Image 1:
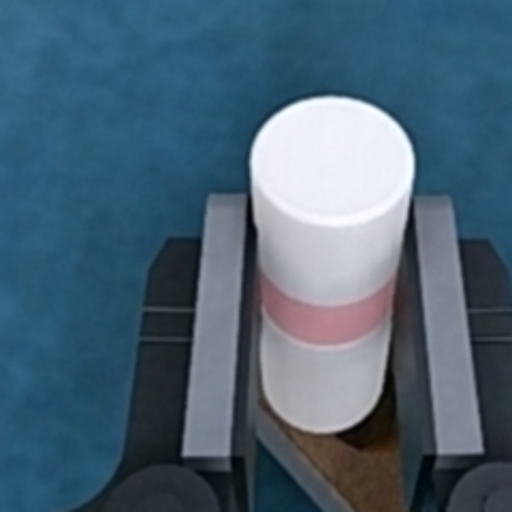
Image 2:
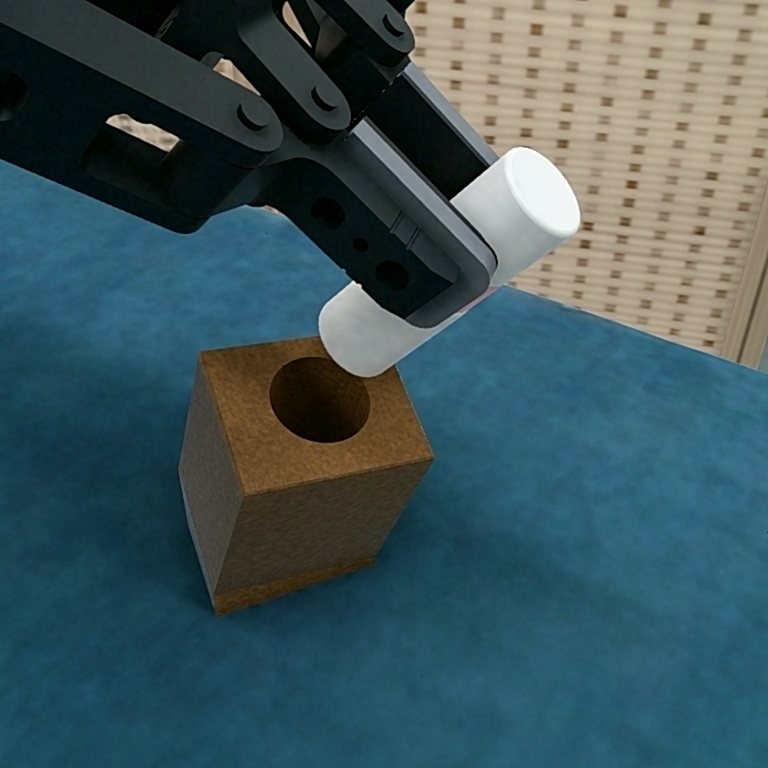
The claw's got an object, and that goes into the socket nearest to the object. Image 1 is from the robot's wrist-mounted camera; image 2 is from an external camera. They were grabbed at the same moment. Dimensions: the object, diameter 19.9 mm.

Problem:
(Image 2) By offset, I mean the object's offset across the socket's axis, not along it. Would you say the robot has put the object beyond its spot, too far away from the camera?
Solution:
Yes
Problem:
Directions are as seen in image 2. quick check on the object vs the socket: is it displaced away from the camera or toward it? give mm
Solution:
away from the camera, 11.4 mm
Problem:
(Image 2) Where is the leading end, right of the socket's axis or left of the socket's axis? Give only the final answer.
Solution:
Right
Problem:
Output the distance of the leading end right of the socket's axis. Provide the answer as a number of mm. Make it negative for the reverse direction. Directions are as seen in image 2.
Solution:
+2.0
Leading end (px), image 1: [322, 378]
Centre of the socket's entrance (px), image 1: [378, 385]
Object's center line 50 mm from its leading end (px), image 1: [330, 203]
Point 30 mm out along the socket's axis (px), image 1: [419, 373]
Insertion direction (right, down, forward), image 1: [-0.19, 0.25, 0.95]
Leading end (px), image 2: [352, 339]
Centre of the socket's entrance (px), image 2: [320, 398]
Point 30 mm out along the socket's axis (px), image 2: [351, 317]
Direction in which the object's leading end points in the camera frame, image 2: [-0.62, 0.43, 0.66]
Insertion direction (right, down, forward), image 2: [-0.26, 0.56, 0.79]
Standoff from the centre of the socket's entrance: 10.1 mm
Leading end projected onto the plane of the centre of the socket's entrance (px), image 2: [342, 364]
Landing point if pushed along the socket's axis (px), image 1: [314, 381]
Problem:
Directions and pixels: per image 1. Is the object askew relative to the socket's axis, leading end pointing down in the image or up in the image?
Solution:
Down
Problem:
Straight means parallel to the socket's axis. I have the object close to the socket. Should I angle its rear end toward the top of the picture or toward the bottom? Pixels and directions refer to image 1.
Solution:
Bottom
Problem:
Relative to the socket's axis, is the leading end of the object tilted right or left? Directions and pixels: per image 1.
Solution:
Right
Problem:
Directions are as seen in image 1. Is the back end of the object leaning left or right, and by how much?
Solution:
Left, 7.1°
